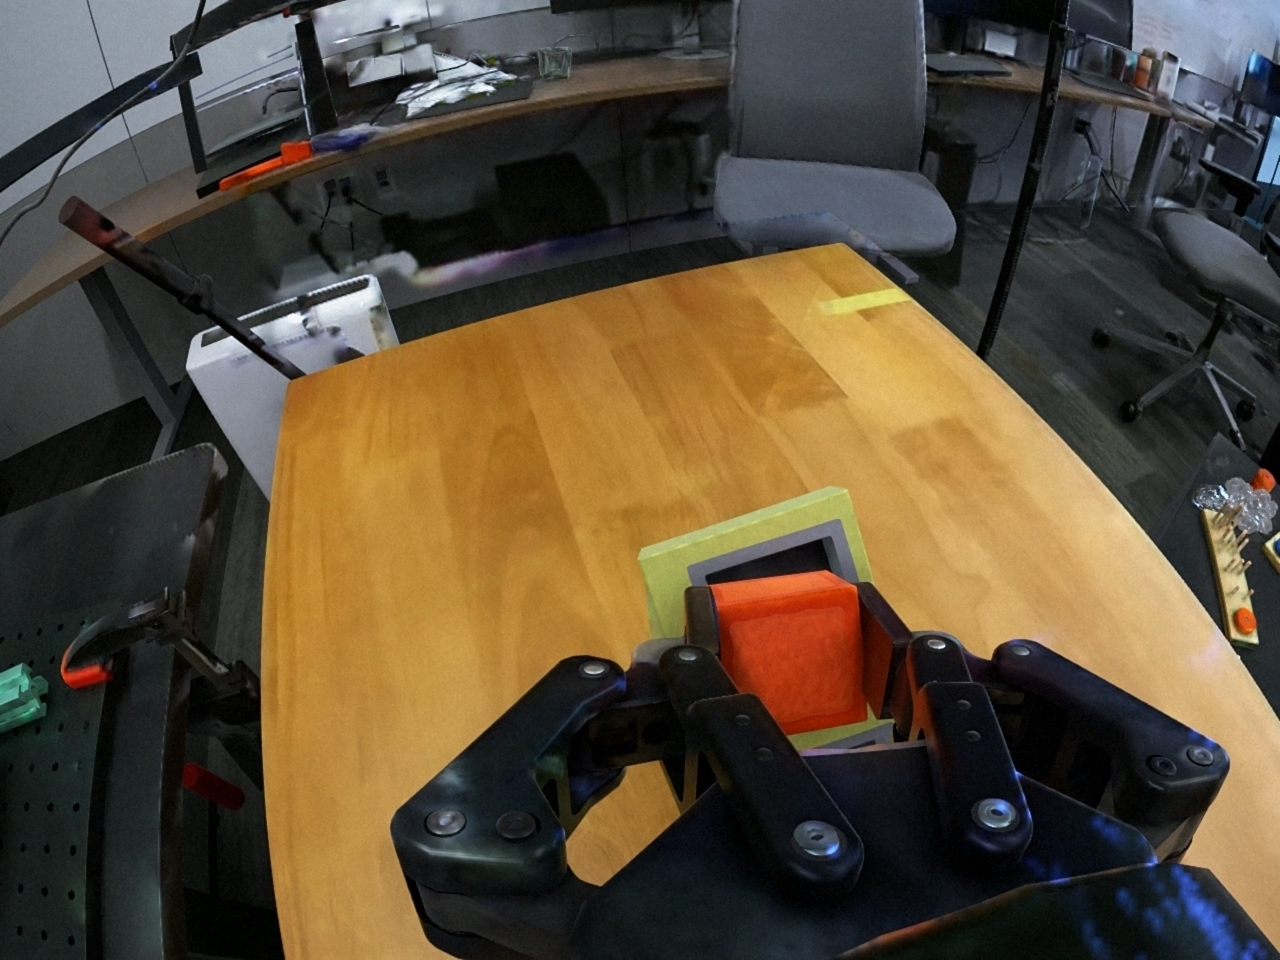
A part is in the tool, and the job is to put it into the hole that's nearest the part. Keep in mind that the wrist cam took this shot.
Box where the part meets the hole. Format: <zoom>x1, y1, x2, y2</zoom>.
<zoom>510, 420, 870, 780</zoom>
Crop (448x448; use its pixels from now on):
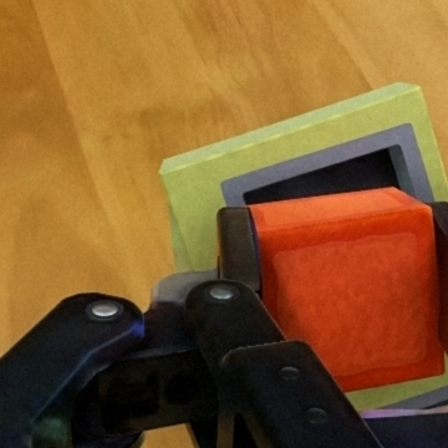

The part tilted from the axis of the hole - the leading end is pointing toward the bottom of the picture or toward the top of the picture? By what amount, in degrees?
down, 2 degrees

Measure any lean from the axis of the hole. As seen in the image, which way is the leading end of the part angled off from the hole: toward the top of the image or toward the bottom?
bottom

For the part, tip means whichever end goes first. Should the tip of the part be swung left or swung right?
It should be swung right.

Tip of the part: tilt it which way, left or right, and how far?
2° to the right

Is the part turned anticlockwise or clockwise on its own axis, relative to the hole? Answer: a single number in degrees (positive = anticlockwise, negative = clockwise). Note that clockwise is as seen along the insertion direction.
-11

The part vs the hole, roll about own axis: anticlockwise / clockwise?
clockwise

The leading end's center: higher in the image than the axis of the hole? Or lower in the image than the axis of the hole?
lower

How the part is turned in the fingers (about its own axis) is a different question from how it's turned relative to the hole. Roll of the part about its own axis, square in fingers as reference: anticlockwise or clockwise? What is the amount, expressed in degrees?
anticlockwise, 8 degrees
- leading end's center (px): (326,273)
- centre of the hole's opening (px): (345,245)
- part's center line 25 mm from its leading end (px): (348,303)
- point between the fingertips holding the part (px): (332,242)
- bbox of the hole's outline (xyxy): [240, 139, 442, 345]
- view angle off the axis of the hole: 18 degrees
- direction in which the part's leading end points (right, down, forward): [0.03, 0.00, 1.00]
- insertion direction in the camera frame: [0.06, -0.03, 1.00]
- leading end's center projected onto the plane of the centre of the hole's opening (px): (320,260)
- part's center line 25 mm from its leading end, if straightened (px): (344,307)
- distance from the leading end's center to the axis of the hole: 7 mm
